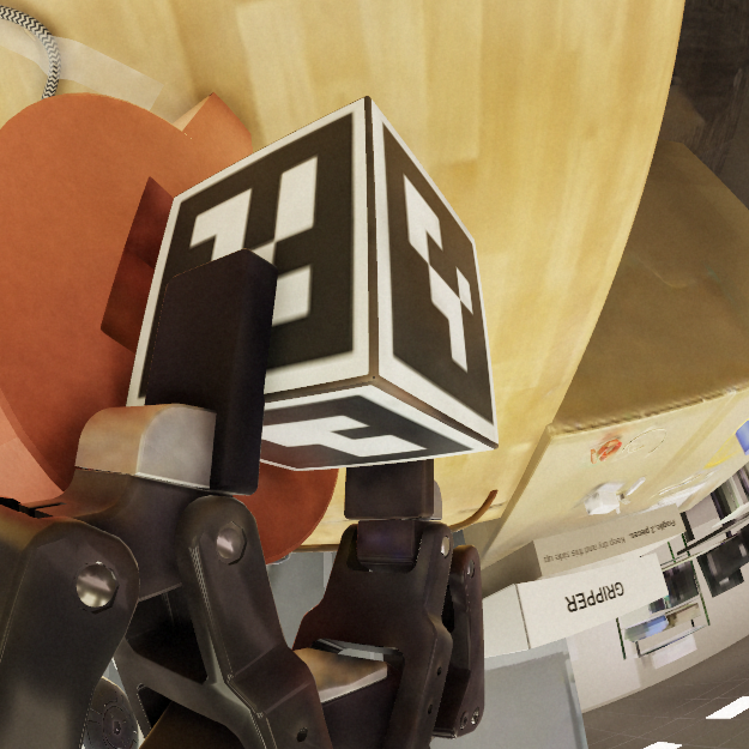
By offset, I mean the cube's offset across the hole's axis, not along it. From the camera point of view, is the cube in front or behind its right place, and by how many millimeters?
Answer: In front, 9 mm

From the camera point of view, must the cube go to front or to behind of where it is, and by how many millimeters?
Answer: To behind, 9 mm

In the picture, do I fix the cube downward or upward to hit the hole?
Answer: Fix it upward in the picture.

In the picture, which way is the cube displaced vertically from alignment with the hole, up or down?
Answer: Down

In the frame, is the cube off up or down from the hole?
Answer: down

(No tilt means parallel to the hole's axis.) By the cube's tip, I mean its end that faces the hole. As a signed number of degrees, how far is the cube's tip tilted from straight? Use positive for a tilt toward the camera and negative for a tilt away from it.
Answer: -11°

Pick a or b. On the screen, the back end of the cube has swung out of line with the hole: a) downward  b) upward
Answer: a

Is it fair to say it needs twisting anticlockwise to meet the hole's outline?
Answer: No
